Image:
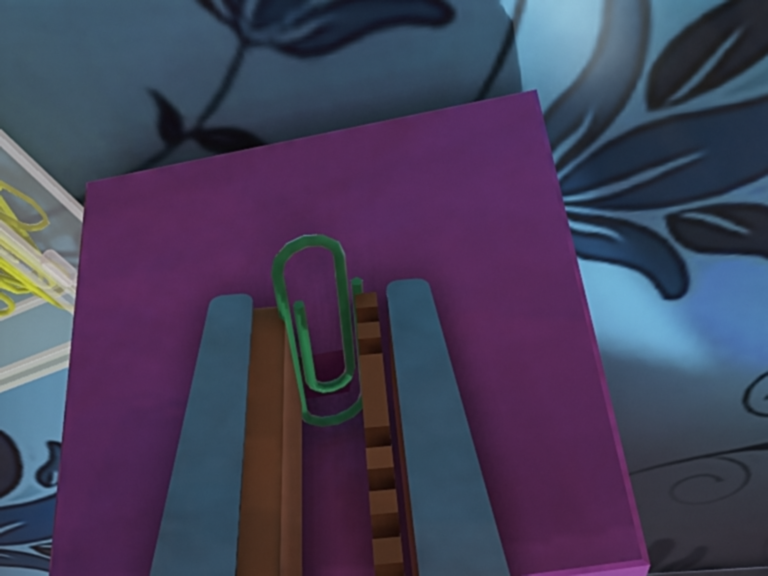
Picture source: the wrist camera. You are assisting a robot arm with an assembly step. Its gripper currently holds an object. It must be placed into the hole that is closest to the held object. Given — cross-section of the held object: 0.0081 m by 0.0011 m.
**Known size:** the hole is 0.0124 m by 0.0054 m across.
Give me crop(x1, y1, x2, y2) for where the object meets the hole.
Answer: crop(130, 200, 500, 570)
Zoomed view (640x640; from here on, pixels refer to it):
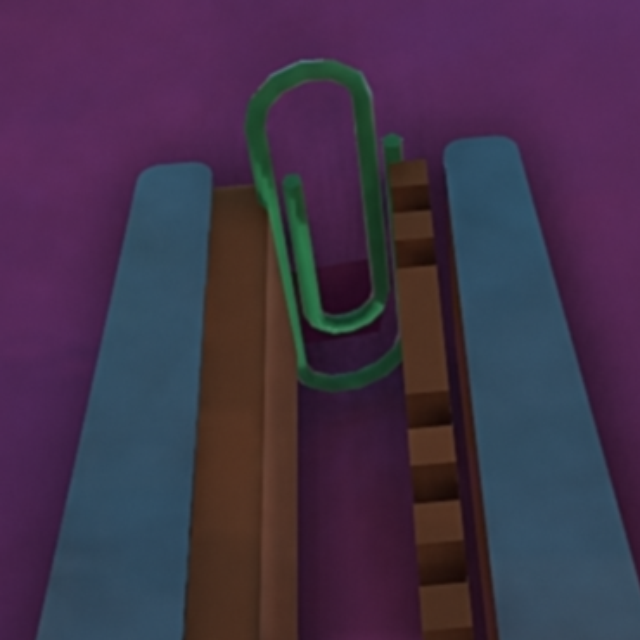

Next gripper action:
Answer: Swing the object's tail end 9.4° left and 12.9° down in the image, pivoting on its leading end. Turn it 15.0° clockwise, as seen from its tail end. Shift the object 0.0048 m left and 0.0061 m up in the image. Then guide it straight in.

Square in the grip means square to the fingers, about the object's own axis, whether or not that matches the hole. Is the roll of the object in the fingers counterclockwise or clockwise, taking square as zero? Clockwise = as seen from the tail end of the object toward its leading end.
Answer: counterclockwise
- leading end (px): [357, 384]
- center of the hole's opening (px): [295, 307]
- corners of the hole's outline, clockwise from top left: [206, 286], [382, 256], [388, 330], [207, 360]
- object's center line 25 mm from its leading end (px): [323, 119]
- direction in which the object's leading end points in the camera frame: [0.03, 0.66, 0.75]
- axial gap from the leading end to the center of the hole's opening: 0.0011 m
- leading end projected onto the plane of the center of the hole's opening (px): [362, 390]
